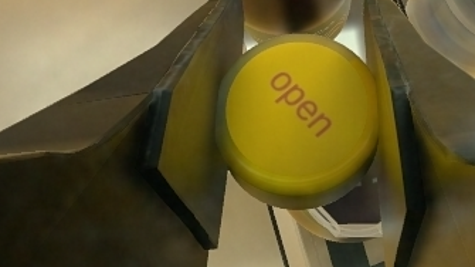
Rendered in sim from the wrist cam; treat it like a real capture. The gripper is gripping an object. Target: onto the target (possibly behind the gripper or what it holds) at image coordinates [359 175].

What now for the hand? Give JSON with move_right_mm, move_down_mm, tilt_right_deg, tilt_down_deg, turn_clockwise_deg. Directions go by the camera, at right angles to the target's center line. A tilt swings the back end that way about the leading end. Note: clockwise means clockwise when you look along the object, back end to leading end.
{"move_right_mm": 12.5, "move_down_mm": 9.8, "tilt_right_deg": 0, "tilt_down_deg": 19, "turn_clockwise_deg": 0}
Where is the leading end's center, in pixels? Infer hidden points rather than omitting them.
(300, 129)
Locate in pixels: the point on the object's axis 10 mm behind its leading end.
(297, 110)
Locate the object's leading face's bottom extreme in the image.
(297, 211)
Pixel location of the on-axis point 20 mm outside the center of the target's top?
(363, 182)
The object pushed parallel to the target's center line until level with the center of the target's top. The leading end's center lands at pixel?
(302, 129)
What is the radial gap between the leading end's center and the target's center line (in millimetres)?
15.9 mm
